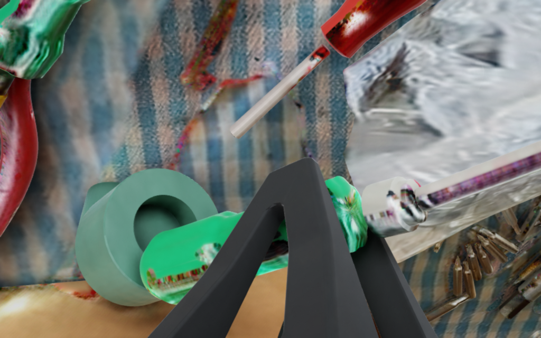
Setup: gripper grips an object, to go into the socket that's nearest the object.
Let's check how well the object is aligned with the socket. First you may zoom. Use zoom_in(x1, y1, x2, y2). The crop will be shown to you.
zoom_in(60, 68, 330, 338)
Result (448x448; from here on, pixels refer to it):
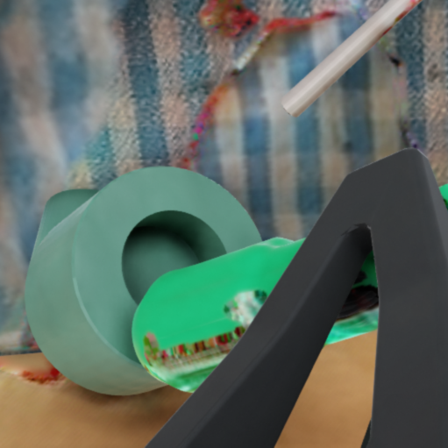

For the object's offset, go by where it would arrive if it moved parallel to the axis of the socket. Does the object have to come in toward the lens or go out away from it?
out

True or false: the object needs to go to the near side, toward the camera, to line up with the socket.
False

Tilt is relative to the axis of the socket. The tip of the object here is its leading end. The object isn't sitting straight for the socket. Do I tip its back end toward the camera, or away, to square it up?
Toward

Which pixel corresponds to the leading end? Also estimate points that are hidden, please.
(167, 338)

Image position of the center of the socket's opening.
(177, 267)

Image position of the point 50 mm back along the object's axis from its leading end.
(348, 277)

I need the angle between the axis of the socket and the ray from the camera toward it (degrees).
29°

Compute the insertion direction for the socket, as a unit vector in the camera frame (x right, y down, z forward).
[-0.57, 0.31, 0.76]

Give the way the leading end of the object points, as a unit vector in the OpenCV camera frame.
[-0.72, 0.31, 0.62]

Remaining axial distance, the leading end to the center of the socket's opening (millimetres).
4 mm

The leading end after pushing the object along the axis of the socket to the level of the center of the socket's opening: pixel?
(159, 341)

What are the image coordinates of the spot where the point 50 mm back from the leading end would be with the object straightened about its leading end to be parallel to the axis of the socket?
(299, 282)
